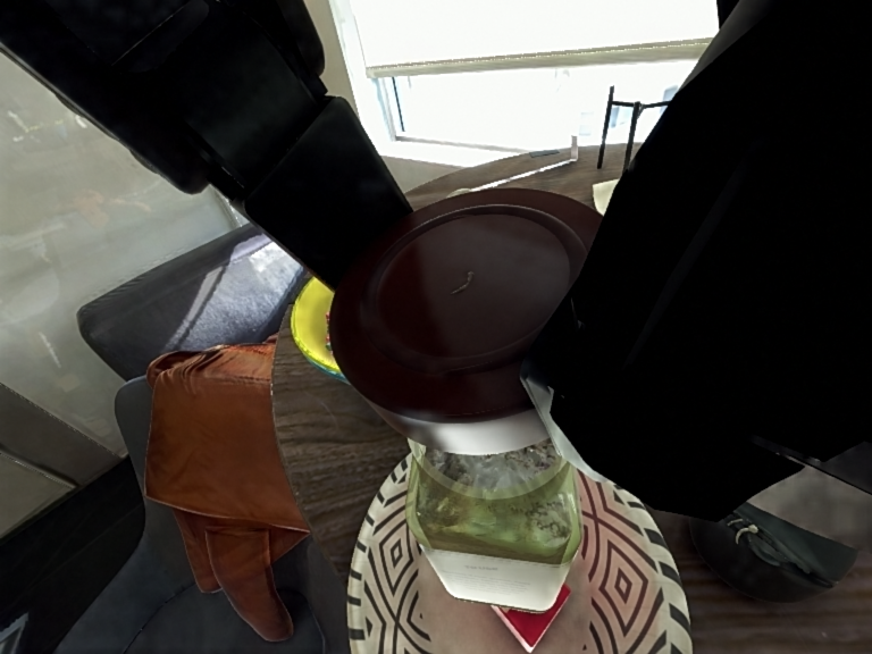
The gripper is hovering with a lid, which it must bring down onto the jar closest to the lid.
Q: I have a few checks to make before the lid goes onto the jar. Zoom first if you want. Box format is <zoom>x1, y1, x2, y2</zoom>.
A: <zoom>280, 150, 720, 590</zoom>
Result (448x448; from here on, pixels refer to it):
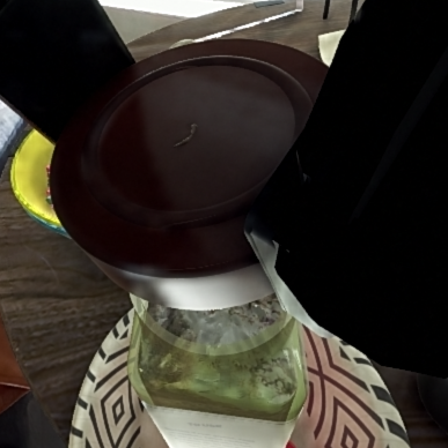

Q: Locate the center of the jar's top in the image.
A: (211, 266)

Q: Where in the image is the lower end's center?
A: (203, 178)

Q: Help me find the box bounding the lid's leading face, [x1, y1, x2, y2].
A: [81, 91, 349, 310]

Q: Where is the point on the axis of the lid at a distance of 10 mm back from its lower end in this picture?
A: (193, 138)

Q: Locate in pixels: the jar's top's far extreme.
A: (205, 203)

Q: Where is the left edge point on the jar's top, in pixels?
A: (127, 270)

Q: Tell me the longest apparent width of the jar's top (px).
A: 175 px

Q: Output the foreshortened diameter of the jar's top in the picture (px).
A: 151 px

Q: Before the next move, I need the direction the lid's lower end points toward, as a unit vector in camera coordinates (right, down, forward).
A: [0.26, 0.60, 0.76]

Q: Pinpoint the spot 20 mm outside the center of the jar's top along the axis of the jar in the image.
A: (206, 207)

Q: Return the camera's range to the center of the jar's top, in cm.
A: 8.3 cm

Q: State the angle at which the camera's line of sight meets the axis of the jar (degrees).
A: 33°

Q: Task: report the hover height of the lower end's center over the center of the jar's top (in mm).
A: 27.6 mm

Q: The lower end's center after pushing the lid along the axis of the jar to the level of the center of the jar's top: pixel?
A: (211, 267)

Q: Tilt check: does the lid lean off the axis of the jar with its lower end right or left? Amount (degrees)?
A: Right, 6°

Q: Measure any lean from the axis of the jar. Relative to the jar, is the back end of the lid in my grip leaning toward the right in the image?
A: No

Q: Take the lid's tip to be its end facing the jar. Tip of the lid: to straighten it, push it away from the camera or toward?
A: Toward

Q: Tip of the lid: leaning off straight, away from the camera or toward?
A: Away

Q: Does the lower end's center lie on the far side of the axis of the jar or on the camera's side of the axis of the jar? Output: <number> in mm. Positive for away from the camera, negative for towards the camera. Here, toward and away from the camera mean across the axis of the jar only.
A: -0.2

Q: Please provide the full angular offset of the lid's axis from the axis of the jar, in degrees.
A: 11°
